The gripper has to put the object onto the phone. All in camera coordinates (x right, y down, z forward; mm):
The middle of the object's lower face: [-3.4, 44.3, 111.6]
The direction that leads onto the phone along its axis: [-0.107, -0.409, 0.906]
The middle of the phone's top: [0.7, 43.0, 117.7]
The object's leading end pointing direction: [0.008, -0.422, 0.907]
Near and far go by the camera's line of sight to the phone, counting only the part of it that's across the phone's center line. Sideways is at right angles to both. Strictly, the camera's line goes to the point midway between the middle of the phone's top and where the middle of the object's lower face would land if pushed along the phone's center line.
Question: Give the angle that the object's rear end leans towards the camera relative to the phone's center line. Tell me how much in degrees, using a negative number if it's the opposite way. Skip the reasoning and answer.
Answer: 0
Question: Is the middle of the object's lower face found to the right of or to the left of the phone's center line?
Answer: left
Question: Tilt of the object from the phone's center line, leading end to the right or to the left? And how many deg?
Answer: right, 7 deg
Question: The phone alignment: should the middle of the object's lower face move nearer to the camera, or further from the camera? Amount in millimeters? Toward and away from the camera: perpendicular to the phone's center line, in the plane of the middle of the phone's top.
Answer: further, 1.7 mm
